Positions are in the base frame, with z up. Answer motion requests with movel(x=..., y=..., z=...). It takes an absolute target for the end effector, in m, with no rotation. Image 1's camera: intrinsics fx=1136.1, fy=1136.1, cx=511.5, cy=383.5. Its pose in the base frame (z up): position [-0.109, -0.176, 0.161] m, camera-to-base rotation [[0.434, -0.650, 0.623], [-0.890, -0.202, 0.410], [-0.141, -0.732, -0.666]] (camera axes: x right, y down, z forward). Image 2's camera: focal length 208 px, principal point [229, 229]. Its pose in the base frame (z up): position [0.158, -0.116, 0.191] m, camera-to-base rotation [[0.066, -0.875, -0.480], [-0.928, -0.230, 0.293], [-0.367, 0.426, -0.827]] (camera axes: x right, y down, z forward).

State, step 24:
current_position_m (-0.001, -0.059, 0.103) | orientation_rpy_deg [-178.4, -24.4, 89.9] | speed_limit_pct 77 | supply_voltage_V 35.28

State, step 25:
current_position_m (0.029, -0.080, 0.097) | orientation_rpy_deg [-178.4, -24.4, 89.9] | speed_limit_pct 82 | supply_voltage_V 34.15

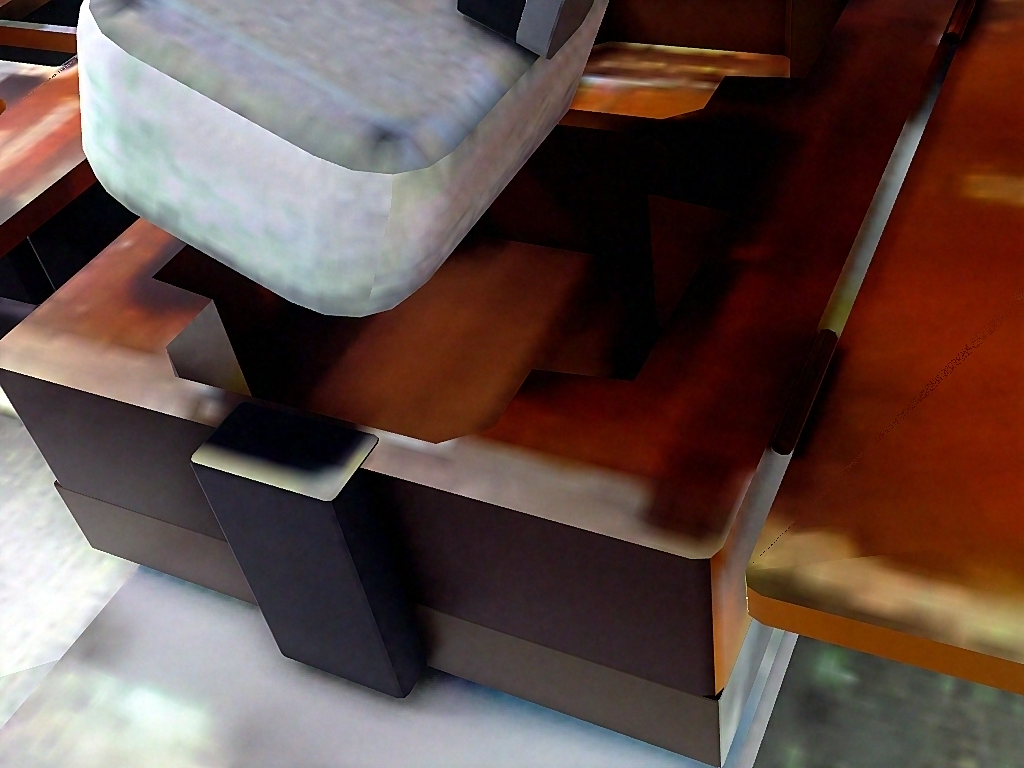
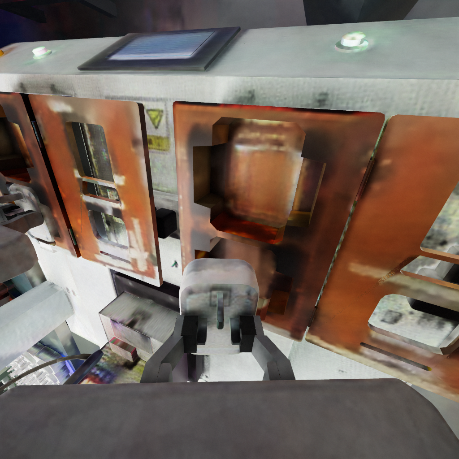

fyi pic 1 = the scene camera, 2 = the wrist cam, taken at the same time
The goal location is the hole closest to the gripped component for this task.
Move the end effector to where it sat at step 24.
movel(x=-0.001, y=-0.059, z=0.103)
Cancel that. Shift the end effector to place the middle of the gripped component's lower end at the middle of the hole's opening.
movel(x=0.030, y=-0.091, z=0.076)
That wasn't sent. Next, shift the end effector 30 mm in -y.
movel(x=0.029, y=-0.110, z=0.097)
